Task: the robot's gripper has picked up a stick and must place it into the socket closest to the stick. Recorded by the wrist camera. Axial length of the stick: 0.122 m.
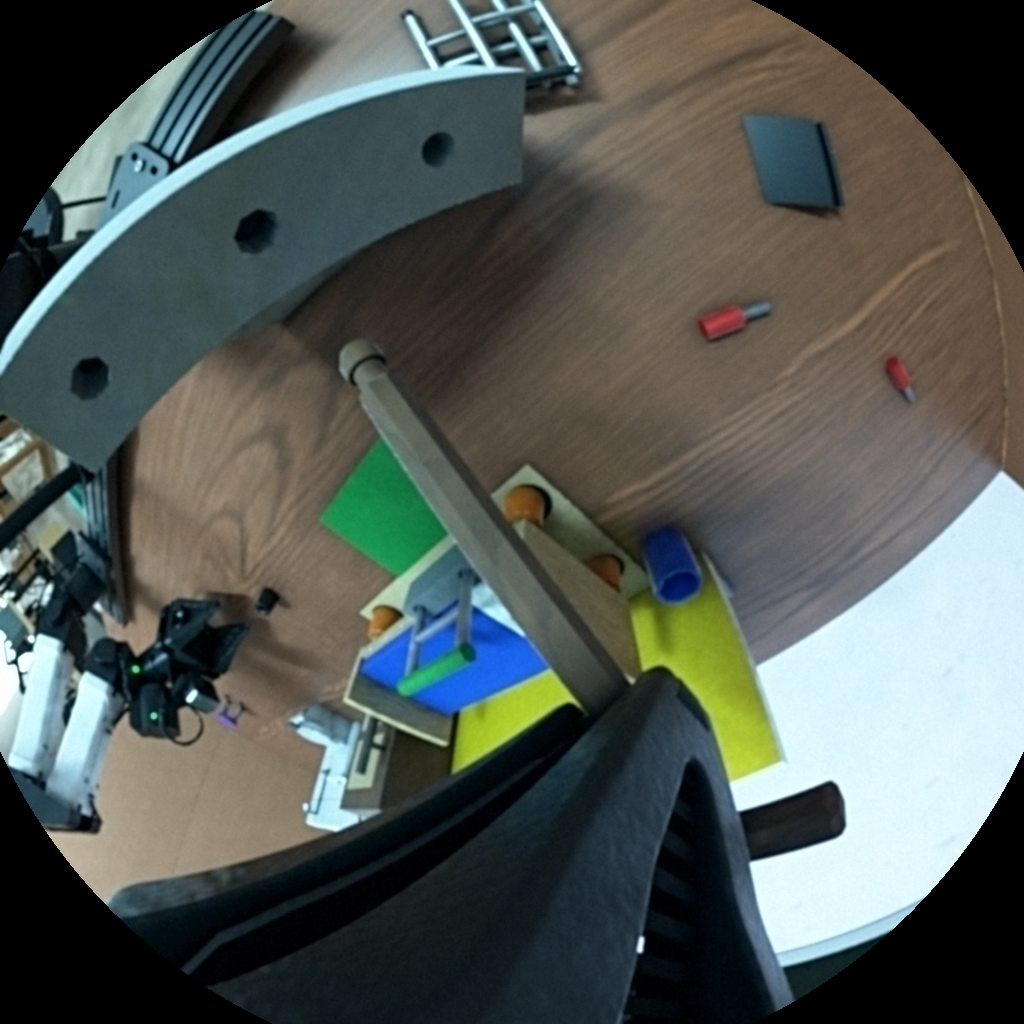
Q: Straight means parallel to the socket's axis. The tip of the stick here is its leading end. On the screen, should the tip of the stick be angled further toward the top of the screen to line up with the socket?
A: No

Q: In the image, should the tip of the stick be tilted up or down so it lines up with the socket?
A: down

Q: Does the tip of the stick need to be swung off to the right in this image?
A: No.

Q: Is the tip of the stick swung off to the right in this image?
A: Yes.

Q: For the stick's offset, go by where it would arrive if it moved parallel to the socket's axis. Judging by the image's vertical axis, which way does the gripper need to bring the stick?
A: Up
